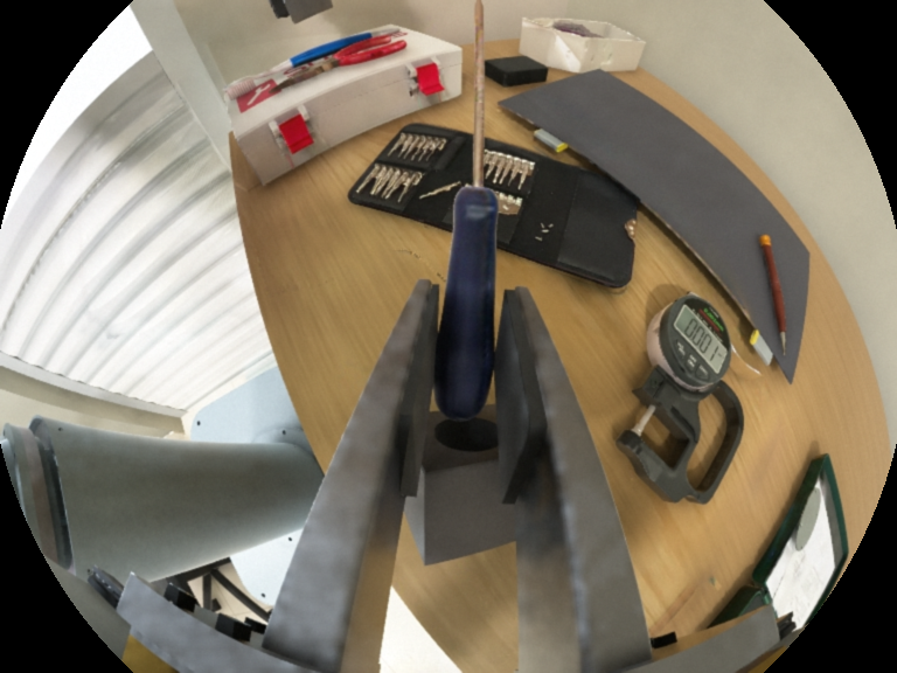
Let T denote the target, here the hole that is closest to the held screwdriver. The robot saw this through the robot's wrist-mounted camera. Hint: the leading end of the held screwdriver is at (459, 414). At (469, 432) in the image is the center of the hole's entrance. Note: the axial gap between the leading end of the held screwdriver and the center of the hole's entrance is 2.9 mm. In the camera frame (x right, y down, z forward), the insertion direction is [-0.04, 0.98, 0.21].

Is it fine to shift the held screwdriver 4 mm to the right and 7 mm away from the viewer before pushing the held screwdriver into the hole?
Not yet. That move goes the wrong way. Tilt the held screwdriver's tail end 4.5 degrees away from the viewer, pivoting on its leading end. Move the held screwdriver 4 mm to the right and 7 mm toward the viewer. Then push it straight in.

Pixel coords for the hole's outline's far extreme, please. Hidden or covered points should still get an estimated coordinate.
(469, 416)

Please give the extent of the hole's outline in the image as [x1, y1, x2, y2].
[433, 416, 504, 451]

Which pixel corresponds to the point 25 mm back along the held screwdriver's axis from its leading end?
(464, 343)

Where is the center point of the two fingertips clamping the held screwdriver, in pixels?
(469, 326)

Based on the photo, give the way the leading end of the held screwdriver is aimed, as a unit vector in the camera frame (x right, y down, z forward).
[-0.05, 0.96, 0.28]

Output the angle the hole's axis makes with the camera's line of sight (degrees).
61.0

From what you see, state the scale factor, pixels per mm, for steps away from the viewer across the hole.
1.5

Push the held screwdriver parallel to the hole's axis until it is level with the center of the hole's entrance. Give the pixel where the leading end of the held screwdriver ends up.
(458, 422)
